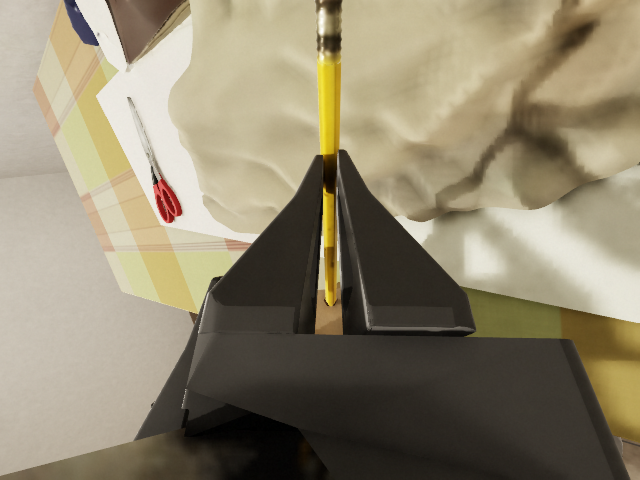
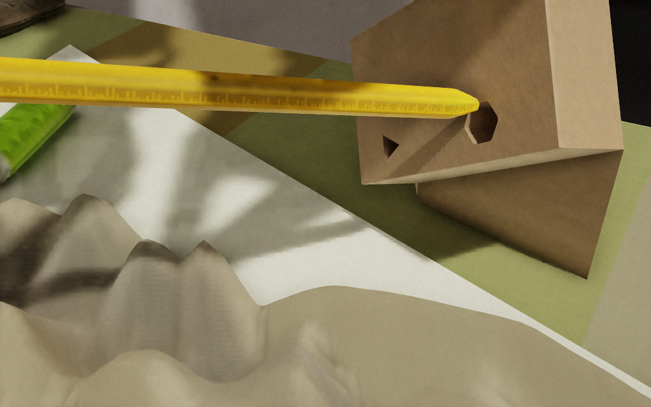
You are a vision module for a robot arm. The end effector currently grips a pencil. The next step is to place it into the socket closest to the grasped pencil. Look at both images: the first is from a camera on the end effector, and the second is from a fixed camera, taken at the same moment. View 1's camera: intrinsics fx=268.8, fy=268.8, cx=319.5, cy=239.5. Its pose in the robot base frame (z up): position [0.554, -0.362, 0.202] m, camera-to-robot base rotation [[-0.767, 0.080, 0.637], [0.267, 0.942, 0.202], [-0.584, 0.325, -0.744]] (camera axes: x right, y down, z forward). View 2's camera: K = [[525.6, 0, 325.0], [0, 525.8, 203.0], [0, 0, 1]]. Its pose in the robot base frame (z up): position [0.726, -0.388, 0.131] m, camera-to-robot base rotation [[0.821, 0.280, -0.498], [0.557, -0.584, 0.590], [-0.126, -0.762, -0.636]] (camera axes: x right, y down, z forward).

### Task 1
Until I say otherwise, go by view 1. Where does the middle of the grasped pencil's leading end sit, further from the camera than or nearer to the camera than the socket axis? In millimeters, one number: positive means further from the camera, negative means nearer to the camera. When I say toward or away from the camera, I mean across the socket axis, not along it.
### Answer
-4.6

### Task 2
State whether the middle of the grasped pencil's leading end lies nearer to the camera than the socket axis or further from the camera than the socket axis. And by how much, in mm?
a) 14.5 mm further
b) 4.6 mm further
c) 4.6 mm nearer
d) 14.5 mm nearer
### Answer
c

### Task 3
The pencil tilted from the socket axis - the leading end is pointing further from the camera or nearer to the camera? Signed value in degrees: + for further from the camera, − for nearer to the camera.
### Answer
1

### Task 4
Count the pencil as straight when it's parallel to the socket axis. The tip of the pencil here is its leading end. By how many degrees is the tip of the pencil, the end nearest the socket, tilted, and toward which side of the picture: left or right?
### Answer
6° to the left
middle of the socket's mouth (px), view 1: (330, 299)
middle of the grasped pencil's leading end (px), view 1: (331, 304)
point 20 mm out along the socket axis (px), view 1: (327, 286)
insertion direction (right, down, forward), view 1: [0.14, 0.66, 0.74]
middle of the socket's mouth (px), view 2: (480, 123)
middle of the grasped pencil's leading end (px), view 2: (476, 105)
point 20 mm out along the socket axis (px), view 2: (423, 119)
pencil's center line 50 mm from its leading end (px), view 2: (298, 95)
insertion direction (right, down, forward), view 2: [0.84, -0.04, 0.53]
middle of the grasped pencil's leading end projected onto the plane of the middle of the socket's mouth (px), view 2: (478, 105)
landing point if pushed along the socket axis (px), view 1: (331, 305)
